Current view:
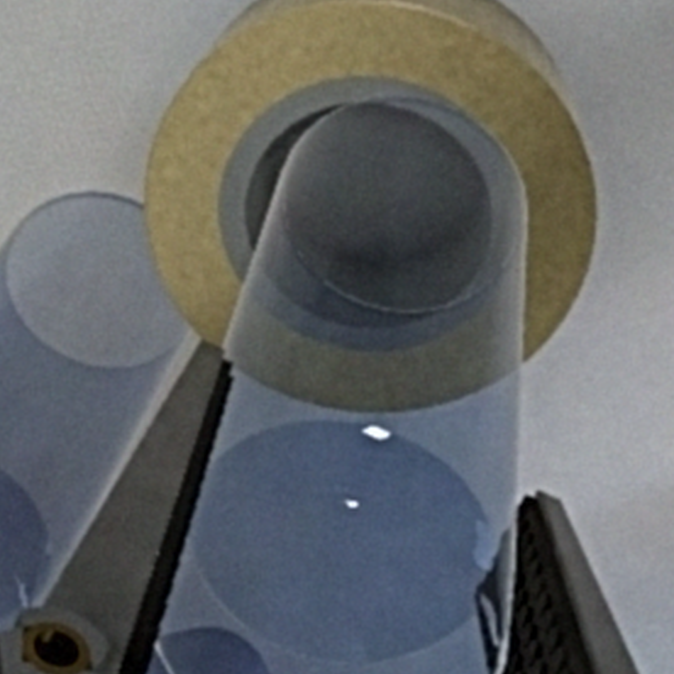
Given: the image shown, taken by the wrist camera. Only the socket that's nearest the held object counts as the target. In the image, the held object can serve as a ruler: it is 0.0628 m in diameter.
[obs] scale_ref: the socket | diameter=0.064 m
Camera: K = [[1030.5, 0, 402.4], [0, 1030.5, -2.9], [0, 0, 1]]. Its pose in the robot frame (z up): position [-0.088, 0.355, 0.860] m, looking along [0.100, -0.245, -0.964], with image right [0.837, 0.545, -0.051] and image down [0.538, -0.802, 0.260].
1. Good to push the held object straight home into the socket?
No. Tilt the held object's tail end 3.7° towards the camera, pivoting on its leading end. Shift the held object 8.2 mm left and 6.6 mm away from the camera. Then guide it straight in.

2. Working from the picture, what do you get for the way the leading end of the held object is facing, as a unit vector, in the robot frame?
[0.00, 0.07, -1.00]

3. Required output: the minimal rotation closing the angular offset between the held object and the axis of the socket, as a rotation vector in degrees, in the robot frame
[-4, 0, 0]

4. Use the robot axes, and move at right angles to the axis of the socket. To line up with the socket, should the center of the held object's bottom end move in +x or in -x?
-x

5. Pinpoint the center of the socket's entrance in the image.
(367, 218)

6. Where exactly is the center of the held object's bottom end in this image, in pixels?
(401, 207)

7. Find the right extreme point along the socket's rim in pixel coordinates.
(491, 237)

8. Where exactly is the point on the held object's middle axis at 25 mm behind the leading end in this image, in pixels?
(391, 262)

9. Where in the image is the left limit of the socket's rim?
(245, 200)

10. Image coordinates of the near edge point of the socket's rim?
(384, 103)

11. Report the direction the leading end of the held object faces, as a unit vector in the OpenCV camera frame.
[0.09, -0.32, 0.94]

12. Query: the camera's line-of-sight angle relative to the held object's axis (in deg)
30.4

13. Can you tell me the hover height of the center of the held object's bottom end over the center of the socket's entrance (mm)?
3.8

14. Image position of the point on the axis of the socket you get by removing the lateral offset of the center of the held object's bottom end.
(366, 225)

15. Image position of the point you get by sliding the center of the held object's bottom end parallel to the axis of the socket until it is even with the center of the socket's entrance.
(402, 200)
